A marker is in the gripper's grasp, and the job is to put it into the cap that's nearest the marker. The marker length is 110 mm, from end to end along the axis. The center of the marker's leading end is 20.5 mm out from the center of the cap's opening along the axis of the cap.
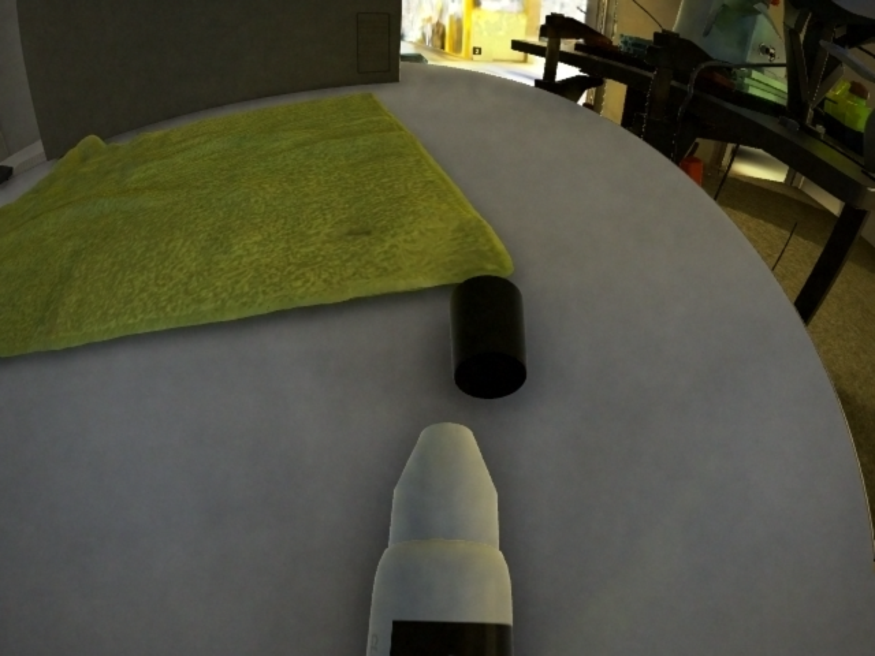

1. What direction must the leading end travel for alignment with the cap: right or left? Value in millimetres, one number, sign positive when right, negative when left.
+8

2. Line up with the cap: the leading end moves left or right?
right

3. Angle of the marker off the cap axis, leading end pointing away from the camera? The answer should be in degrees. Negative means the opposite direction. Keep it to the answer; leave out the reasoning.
0

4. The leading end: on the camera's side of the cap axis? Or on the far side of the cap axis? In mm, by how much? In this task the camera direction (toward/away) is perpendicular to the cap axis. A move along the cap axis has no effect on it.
camera's side, 10 mm
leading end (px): (447, 436)
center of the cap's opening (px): (490, 376)
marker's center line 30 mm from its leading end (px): (440, 638)
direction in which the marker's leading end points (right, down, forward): [0.04, -0.68, 0.73]
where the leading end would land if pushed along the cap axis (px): (450, 342)
